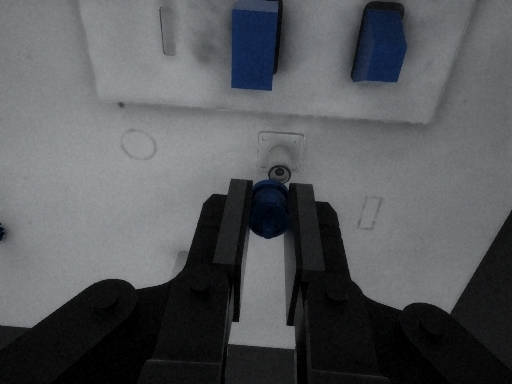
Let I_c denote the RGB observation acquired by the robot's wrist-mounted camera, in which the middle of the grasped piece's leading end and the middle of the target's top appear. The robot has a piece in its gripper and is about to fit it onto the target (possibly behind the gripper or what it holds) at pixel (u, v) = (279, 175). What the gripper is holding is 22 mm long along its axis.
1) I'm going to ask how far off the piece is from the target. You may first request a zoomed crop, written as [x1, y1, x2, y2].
[220, 130, 350, 260]
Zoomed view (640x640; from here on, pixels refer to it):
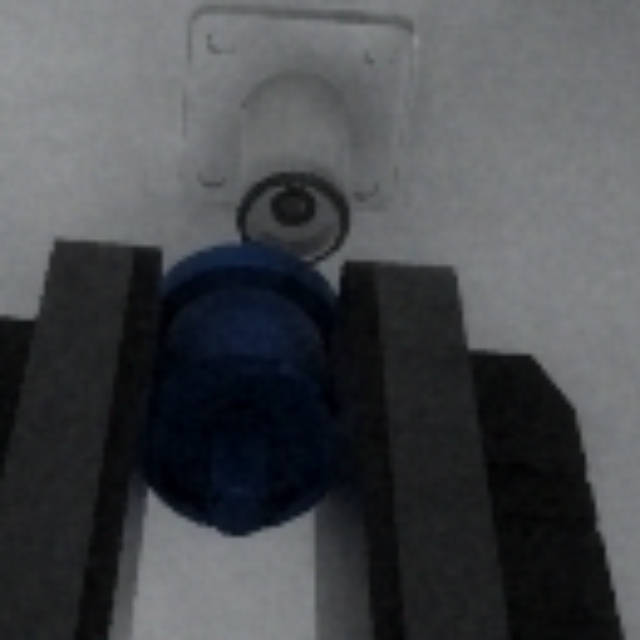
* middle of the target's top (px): [293, 224]
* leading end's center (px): [243, 330]
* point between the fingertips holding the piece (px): [239, 436]
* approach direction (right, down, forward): [0.06, -0.59, 0.80]
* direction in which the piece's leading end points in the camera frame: [0.05, -0.48, 0.88]
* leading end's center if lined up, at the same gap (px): [292, 313]
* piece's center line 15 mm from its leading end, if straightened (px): [236, 475]
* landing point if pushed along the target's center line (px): [247, 241]
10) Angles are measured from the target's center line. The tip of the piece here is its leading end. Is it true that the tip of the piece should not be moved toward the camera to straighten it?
No
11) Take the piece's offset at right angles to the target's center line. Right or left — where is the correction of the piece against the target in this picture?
Right
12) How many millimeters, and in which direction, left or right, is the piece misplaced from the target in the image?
3.4 mm, left
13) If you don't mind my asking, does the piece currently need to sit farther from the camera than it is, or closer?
closer
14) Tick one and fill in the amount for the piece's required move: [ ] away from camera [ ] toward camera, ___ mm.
Toward camera, 1.6 mm
